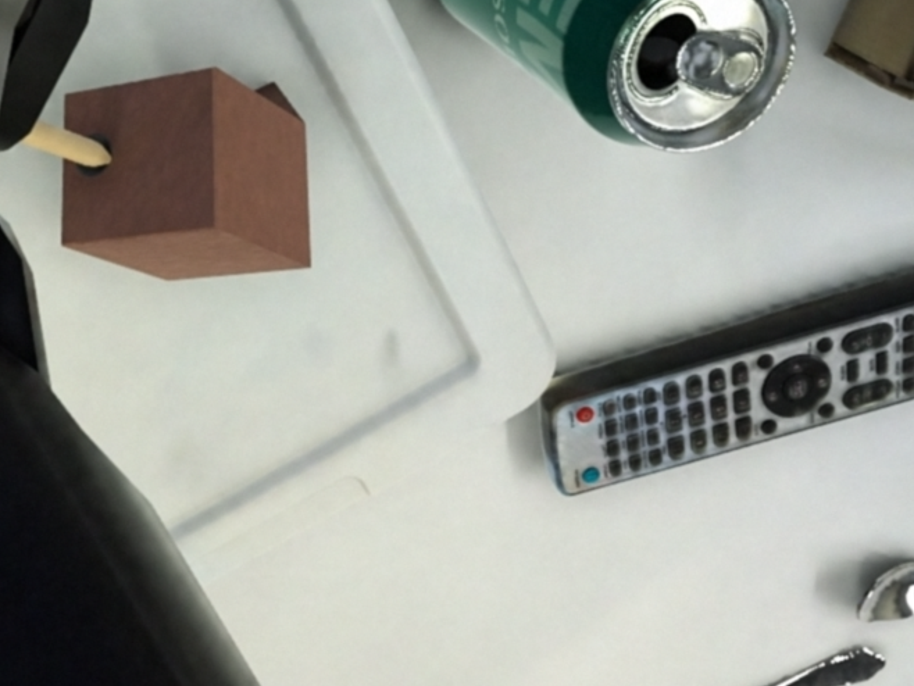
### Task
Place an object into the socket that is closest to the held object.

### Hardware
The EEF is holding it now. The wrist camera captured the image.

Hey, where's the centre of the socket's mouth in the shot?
(93, 154)
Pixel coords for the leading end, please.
(107, 159)
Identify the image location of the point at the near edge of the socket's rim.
(108, 161)
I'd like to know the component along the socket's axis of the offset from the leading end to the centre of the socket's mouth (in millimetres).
1.4 mm
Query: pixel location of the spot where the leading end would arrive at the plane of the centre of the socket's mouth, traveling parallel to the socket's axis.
(111, 160)
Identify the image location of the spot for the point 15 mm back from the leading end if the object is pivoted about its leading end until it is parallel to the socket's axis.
(70, 142)
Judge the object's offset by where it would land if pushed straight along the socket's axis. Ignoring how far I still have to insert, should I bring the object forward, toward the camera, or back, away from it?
I should bring it back.
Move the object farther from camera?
Yes
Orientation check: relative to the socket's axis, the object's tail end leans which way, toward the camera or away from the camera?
away
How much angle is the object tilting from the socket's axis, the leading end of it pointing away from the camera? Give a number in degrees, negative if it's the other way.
-9
